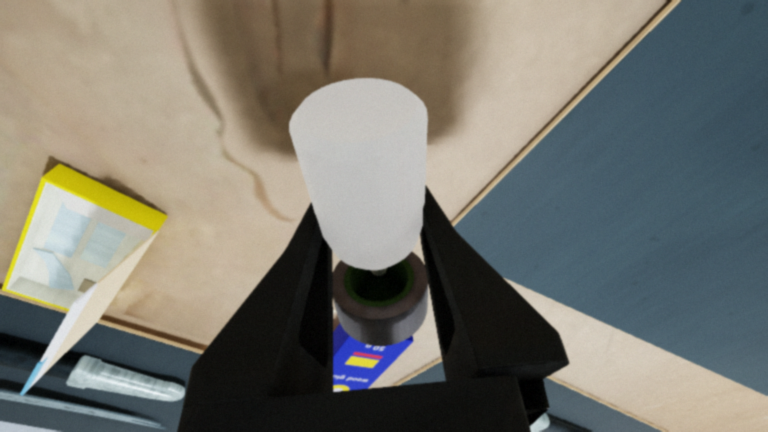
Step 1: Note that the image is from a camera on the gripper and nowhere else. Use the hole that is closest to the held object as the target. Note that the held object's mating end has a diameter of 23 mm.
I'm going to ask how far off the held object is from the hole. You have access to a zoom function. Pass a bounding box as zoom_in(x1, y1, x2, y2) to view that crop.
zoom_in(200, 40, 500, 340)
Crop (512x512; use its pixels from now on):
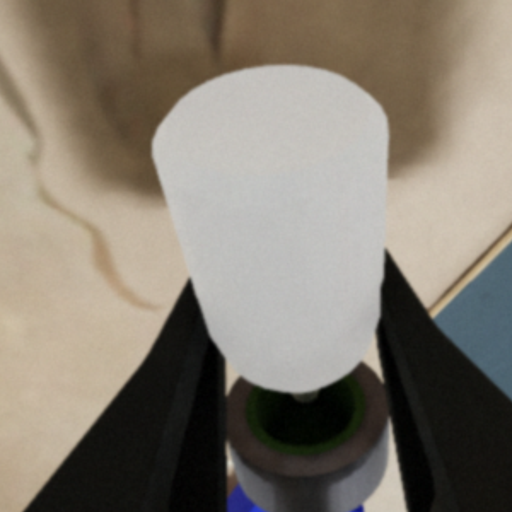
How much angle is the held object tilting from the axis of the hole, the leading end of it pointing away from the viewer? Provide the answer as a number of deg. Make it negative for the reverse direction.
7
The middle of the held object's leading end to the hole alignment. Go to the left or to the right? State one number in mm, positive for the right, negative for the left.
0
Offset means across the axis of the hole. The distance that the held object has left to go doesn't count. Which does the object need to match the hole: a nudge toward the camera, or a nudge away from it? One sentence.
It needs a nudge toward the camera.
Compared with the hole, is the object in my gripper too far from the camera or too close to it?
It's too far from the camera.
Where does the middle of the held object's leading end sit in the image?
(305, 391)
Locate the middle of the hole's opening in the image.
(305, 404)
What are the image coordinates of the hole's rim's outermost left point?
(255, 410)
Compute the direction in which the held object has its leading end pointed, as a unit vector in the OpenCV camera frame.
[0.06, 0.67, 0.74]
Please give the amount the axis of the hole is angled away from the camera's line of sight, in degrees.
40
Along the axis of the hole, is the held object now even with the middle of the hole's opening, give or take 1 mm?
yes
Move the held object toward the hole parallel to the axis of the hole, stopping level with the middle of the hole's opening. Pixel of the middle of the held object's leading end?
(305, 392)
